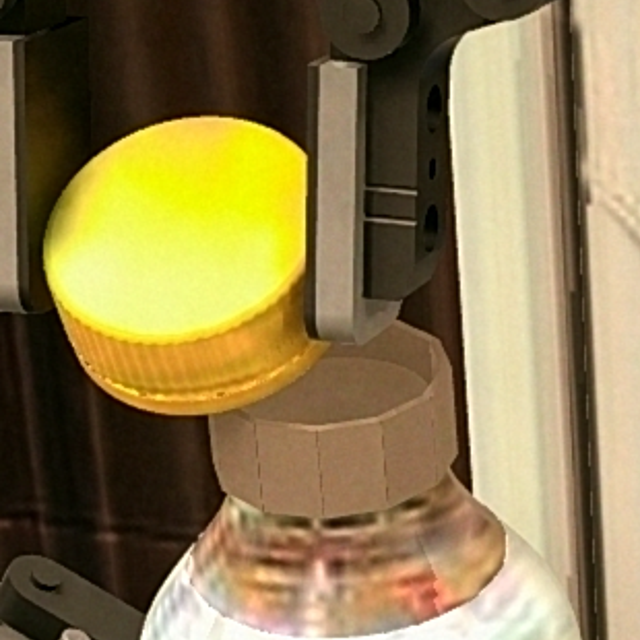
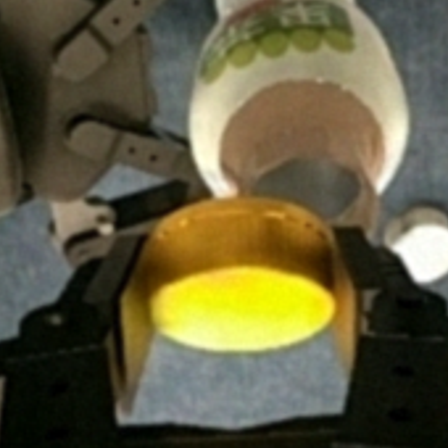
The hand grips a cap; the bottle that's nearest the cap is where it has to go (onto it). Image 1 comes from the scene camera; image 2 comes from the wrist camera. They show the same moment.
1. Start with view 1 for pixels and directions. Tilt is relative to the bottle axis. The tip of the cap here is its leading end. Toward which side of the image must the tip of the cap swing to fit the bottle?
Left
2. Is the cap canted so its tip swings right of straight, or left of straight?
Right
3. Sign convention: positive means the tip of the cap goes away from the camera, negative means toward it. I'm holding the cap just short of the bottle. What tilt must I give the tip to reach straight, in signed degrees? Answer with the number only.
-24
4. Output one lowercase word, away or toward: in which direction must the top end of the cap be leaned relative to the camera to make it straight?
away
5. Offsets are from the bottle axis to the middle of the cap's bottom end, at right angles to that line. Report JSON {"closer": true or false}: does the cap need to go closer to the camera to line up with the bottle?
{"closer": true}
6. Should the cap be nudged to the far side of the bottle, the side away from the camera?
No
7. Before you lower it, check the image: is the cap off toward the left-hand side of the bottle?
Yes
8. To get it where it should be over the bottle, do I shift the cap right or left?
right
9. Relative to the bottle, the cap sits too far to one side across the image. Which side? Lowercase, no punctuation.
left
